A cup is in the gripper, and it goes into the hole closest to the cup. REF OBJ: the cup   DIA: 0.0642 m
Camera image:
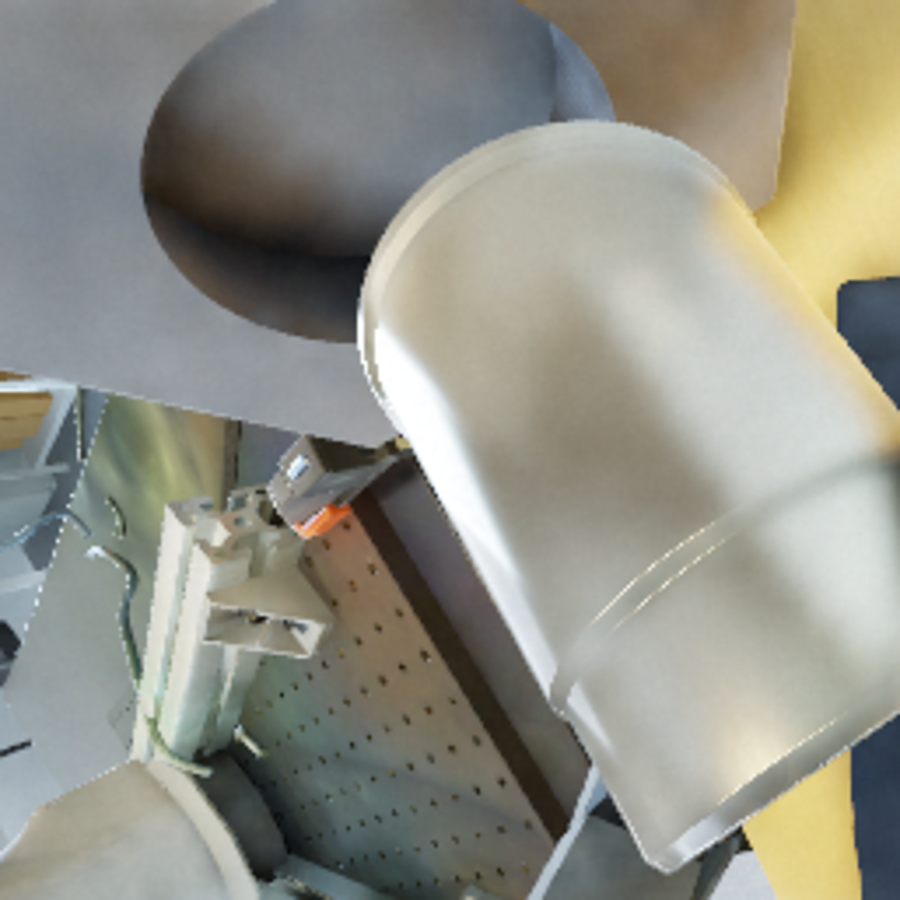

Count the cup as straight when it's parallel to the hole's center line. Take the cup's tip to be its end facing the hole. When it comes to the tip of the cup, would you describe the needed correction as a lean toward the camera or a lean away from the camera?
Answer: Toward
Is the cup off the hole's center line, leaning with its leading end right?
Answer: yes
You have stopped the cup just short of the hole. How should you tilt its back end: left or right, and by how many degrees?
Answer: Right, 2°
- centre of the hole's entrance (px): (437, 212)
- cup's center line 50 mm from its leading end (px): (754, 584)
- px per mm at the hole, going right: 6.2
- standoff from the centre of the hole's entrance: 32.1 mm
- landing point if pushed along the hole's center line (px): (489, 181)
